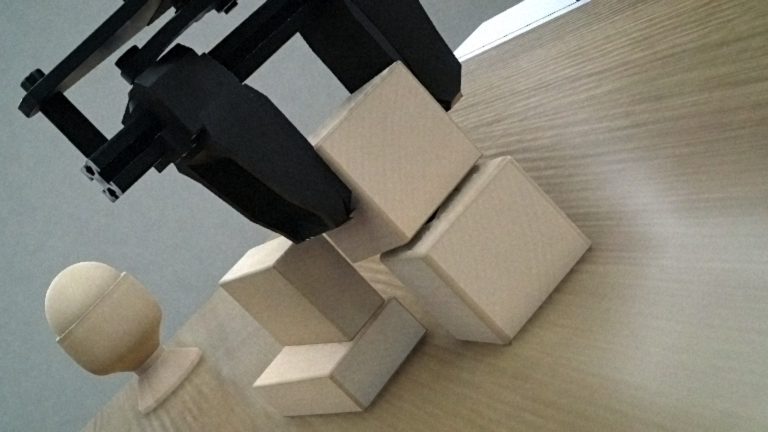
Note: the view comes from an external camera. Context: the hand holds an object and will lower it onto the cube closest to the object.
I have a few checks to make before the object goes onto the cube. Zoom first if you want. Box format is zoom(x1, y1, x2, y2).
zoom(200, 40, 530, 370)
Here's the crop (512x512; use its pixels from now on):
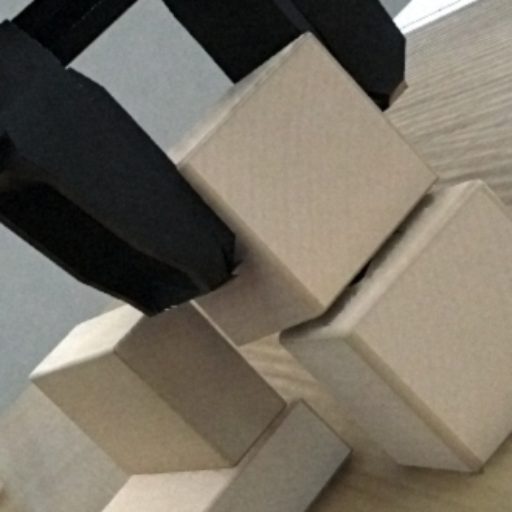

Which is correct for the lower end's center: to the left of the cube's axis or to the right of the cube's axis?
Left

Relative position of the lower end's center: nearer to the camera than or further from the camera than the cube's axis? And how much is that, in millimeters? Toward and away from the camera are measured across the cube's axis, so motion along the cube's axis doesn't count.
Further, 8 mm

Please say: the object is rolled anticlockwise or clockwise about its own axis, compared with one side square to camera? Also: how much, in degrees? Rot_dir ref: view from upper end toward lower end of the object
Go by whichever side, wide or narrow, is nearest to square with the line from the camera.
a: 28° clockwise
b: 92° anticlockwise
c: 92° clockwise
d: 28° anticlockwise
d

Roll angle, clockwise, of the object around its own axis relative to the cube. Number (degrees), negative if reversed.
-10

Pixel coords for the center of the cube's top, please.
[371, 259]

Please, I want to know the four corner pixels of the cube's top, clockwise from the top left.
[400, 197], [480, 173], [338, 332], [271, 338]

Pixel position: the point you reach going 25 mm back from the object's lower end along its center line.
[226, 146]

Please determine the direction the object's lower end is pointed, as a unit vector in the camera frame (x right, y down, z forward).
[0.68, 0.71, 0.17]

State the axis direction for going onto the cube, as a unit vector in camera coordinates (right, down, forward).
[0.69, 0.70, 0.18]

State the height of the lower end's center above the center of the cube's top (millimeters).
1 mm

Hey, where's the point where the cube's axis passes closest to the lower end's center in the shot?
[365, 252]

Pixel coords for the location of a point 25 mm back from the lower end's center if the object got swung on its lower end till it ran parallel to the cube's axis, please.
[224, 148]

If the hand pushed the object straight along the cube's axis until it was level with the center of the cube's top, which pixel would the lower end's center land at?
[343, 271]
